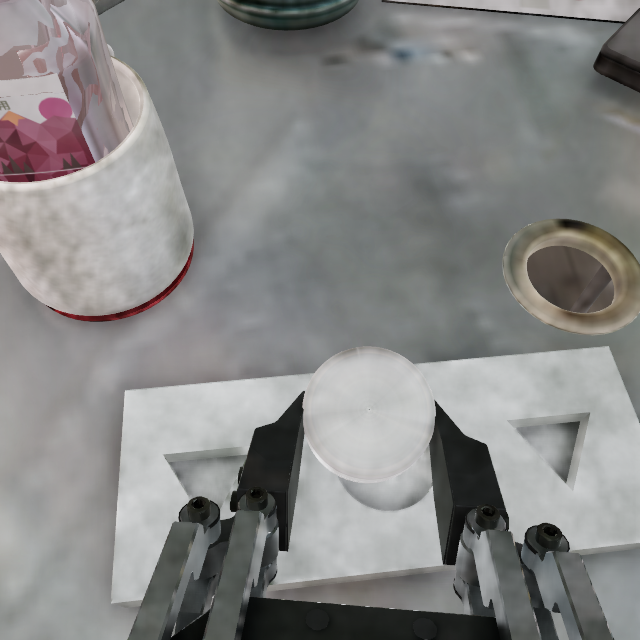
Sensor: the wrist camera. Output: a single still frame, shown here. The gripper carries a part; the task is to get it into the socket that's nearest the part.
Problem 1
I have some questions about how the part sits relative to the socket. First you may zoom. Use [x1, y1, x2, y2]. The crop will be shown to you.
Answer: [190, 310, 480, 600]
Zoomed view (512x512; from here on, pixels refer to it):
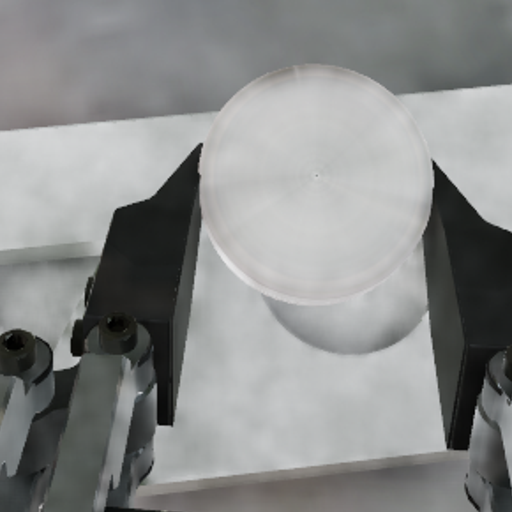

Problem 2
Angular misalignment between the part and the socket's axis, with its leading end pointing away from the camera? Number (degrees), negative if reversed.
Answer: 13

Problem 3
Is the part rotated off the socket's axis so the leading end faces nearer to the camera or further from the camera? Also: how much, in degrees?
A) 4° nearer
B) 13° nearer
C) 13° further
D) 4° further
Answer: C

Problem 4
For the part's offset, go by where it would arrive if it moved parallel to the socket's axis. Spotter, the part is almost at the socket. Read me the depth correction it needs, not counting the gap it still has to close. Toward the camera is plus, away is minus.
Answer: -6 mm

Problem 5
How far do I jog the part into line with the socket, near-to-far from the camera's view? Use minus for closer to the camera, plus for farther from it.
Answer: +6 mm

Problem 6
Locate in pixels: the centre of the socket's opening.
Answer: [345, 260]

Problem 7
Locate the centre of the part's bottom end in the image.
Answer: [311, 190]

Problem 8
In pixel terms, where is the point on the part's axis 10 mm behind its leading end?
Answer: [313, 182]

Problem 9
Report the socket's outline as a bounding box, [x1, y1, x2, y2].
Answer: [254, 174, 438, 354]

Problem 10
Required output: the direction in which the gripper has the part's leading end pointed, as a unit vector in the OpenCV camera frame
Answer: [0.03, 0.30, 0.95]

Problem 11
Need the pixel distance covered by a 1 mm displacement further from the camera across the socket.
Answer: 4.1

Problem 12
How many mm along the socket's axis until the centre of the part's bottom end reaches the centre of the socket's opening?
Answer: 52 mm

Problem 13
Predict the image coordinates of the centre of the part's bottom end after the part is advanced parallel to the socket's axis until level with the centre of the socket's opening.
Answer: [293, 270]

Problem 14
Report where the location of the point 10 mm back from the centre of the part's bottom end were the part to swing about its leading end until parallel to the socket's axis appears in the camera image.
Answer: [315, 170]
